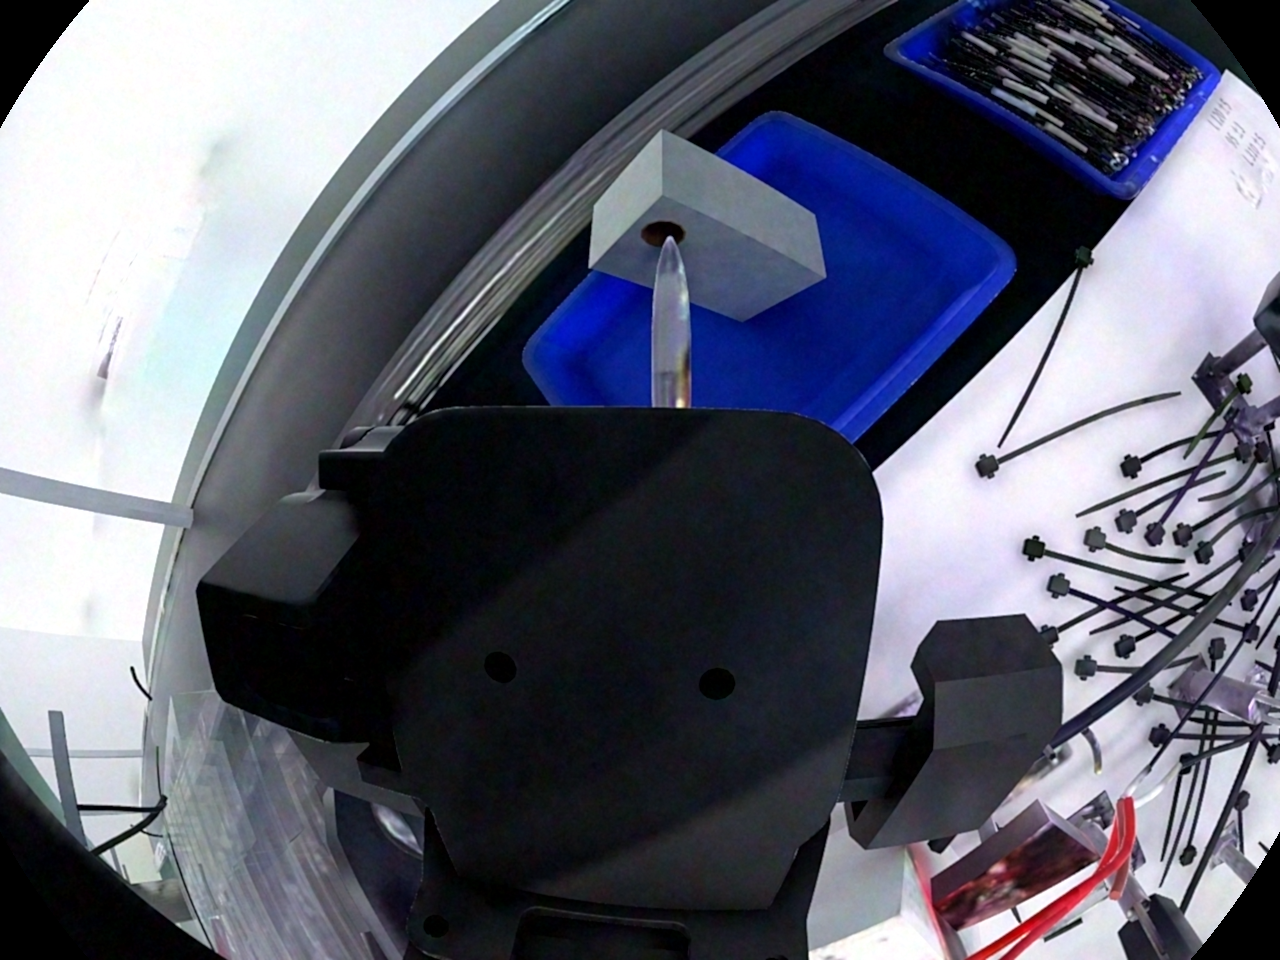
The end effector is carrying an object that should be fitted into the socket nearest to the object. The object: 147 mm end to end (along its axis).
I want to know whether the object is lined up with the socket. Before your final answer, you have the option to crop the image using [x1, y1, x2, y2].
[620, 170, 770, 320]
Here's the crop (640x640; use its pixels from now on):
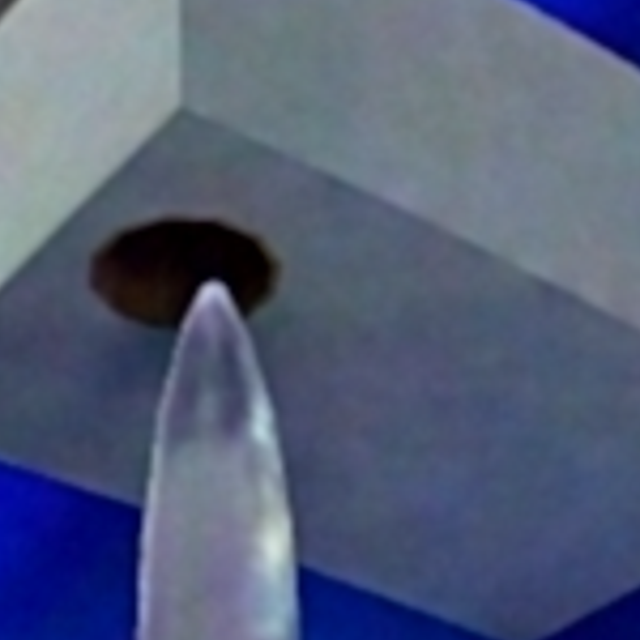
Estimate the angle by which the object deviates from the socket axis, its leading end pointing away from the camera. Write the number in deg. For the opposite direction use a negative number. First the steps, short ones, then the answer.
If it were straight, the object would be seen about 52° from end-on
It's seen about 55° from end-on
Its tail end leans 55 - 52 = 3° away from the camera, so its leading end points towards the camera
=> -3
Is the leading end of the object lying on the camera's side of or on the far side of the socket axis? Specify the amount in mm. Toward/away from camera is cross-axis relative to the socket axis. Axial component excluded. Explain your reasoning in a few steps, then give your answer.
Leading end at [213, 289], socket at [184, 274]
Gap along the axis ≈ 3.3 mm
Pushed straight in, it lands at [213, 263]
Its miss has a component of 11.7 px towards the camera
Scale that way ≈ 6.35 px/mm
Offset = 11.7 / 6.35 = 1.8 mm
=> Camera's side, 1.8 mm
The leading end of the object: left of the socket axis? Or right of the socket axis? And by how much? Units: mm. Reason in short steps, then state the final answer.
Leading end at [213, 289], socket at [184, 274]
Gap along the axis ≈ 3.3 mm
Pushed straight in, it lands at [213, 263]
Its miss has a component of 28.6 px right
Scale that way ≈ 10.59 px/mm
Offset = 28.6 / 10.59 = 2.7 mm
=> Right, 2.7 mm
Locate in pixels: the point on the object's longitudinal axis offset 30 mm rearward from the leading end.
[217, 564]
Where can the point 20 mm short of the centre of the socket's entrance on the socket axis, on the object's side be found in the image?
[184, 442]
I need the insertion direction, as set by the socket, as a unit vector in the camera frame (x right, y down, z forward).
[0.02, -0.98, 0.18]
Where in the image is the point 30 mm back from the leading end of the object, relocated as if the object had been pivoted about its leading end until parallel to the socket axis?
[215, 555]
